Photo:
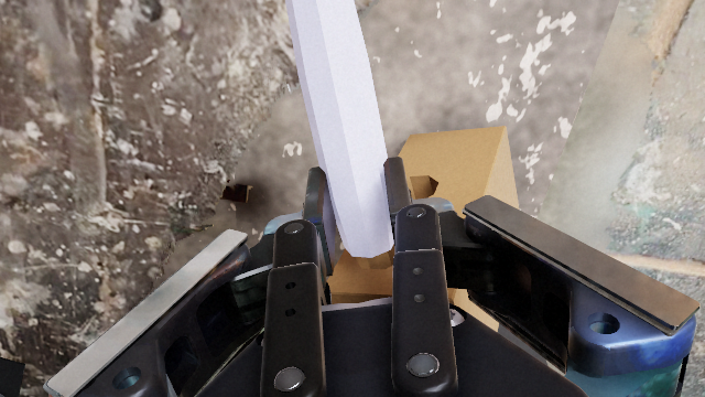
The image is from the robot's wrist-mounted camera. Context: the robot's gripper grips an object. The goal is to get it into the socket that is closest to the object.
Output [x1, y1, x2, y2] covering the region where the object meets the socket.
[200, 40, 540, 380]
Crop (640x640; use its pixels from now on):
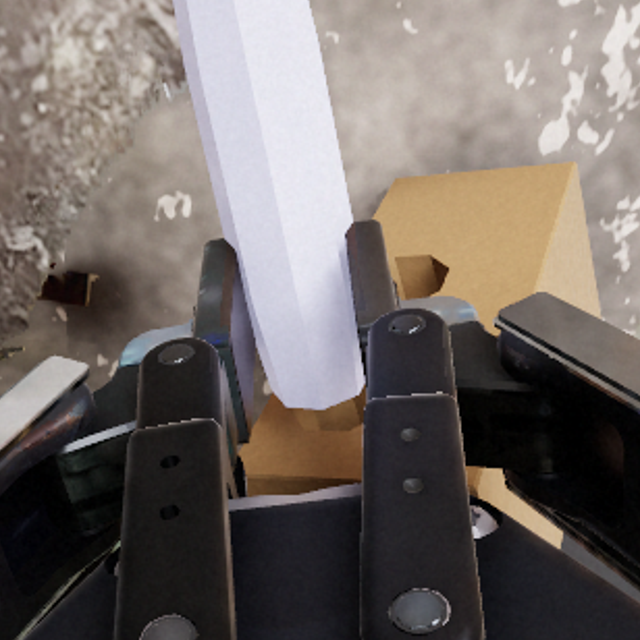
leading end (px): [320, 381]
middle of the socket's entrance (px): [344, 394]
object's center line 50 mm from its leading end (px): [270, 147]
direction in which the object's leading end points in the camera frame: [0.19, 0.86, 0.46]
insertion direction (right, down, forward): [0.28, 0.82, 0.50]
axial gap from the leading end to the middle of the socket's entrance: 11.4 mm
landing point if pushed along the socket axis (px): [335, 424]
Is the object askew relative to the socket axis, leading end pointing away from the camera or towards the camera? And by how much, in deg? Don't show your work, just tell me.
towards, 2°
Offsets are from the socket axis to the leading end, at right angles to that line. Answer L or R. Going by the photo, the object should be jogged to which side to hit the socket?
R
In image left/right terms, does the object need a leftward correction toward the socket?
No
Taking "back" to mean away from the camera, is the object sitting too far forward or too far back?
too far forward
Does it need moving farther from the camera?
Yes.
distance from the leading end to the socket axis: 9.6 mm
